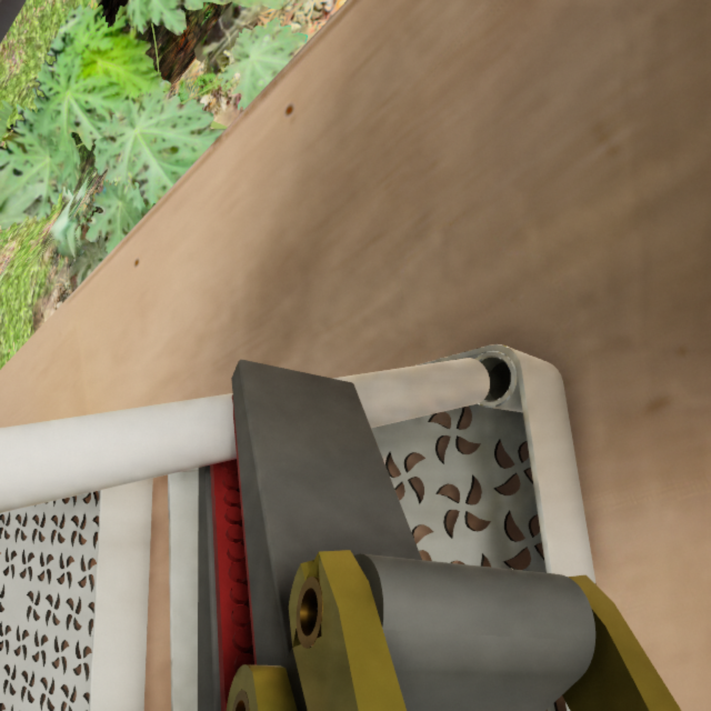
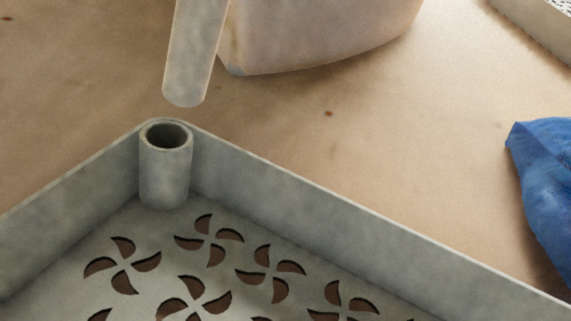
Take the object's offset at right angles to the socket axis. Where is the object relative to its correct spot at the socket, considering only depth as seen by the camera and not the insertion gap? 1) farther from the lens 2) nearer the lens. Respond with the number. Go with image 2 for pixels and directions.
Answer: 1
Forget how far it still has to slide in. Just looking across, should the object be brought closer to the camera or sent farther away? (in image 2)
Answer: closer
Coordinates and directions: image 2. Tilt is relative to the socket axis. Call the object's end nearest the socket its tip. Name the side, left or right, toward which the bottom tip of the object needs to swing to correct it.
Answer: right
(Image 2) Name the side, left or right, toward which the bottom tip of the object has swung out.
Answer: left
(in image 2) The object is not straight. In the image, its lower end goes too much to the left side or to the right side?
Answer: left
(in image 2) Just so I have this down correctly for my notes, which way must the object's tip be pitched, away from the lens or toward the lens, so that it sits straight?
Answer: Toward
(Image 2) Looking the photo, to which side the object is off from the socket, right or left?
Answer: Right
